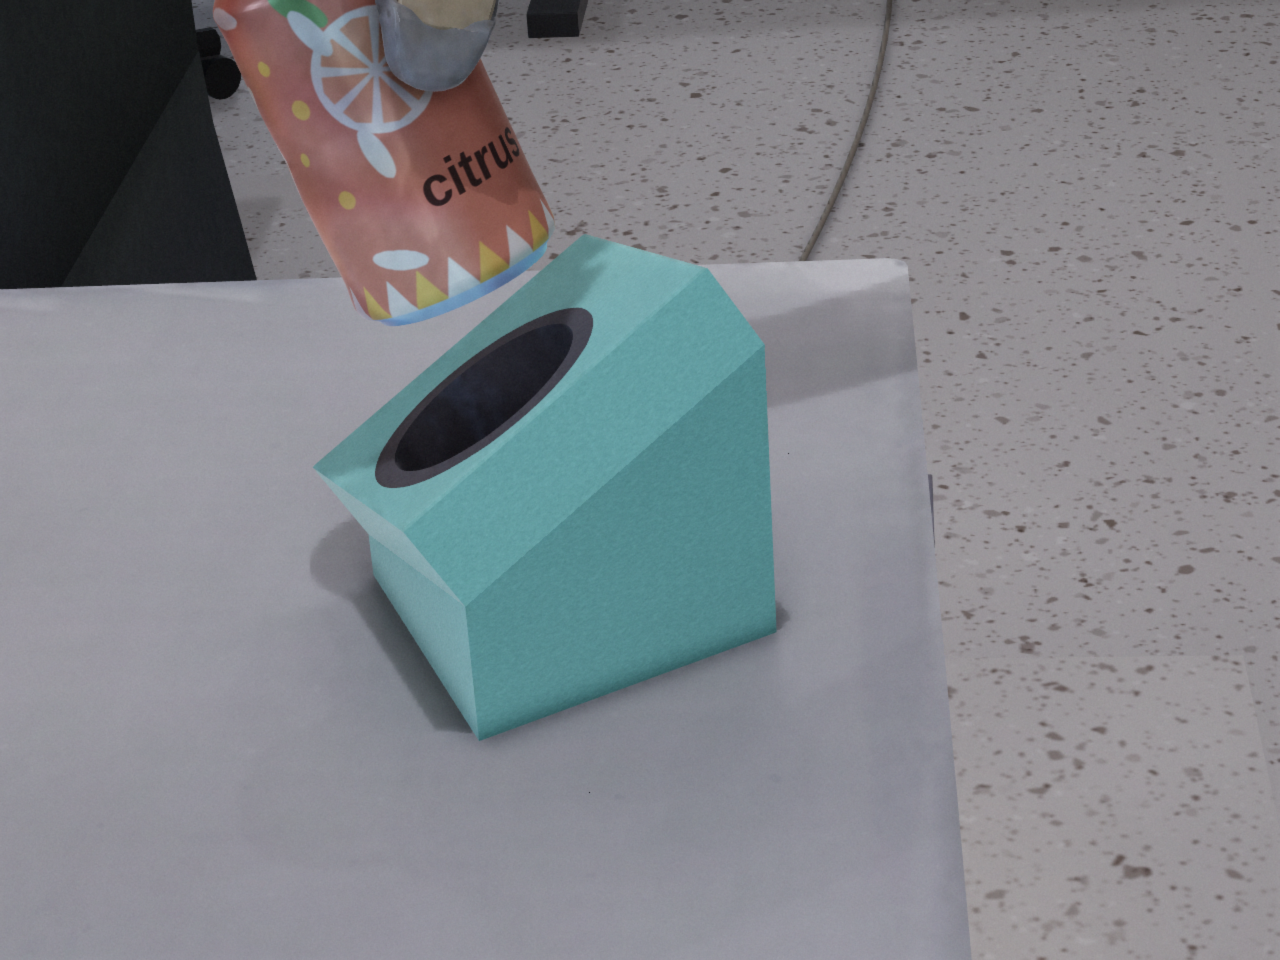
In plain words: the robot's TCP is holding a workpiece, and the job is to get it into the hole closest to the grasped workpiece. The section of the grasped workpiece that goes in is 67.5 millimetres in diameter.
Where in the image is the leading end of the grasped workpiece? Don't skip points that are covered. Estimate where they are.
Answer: (465, 286)

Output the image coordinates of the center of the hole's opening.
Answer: (483, 396)

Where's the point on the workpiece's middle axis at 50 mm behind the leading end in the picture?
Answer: (396, 140)

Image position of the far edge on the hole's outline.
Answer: (464, 371)

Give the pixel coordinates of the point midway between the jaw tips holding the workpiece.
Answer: (384, 103)

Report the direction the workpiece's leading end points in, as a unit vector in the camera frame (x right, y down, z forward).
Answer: [0.40, 0.86, 0.31]

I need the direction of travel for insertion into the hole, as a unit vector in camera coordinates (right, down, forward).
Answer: [0.58, 0.74, 0.35]

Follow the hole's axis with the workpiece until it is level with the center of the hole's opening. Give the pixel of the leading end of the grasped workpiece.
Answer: (521, 357)

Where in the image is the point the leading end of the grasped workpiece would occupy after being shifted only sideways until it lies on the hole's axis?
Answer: (425, 324)

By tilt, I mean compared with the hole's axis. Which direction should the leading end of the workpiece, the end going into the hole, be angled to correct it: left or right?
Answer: right

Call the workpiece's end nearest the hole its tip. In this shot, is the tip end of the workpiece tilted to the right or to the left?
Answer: It's tilted to the left.

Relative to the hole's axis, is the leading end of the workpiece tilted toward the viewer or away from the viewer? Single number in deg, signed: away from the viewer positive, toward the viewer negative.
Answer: -2

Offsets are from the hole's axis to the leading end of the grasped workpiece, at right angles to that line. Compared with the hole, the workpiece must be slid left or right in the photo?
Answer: Left

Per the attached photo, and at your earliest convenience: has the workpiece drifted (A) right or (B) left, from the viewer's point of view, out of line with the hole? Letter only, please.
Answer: A

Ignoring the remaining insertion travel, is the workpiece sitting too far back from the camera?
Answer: Yes.

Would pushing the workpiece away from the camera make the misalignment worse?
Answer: Yes
